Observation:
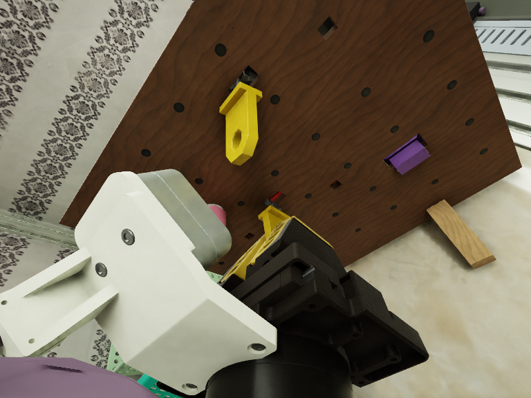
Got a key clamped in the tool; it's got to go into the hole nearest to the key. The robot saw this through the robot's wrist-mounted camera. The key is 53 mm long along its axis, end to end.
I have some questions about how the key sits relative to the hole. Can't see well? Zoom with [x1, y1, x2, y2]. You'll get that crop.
[240, 150, 340, 250]
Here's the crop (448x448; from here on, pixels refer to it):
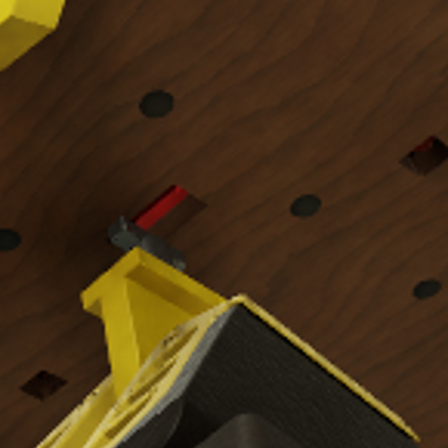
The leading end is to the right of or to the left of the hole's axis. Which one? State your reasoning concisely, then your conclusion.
Leading end at (145, 240), hole at (156, 222)
Gap along the axis ≈ 4.0 mm
Pushed straight in, it lands at (142, 224)
Its miss has a component of 14.1 px to the left
Scale that way ≈ 5.38 px/mm
Offset = 14.1 / 5.38 = 2.6 mm
=> Left
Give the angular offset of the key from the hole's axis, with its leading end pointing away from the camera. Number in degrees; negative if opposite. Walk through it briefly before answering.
If it were straight, the key would be seen about 47° from end-on
It's seen about 44° from end-on
Its tail end leans 47 - 44 = 3° nearer to the camera, so its leading end points further from the camera
=> 3
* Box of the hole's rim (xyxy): [106, 183, 207, 259]
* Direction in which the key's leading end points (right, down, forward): [-0.12, -0.67, 0.74]
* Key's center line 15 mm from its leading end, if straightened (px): (159, 301)
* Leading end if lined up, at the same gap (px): (160, 238)
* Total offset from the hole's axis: 2.6 mm
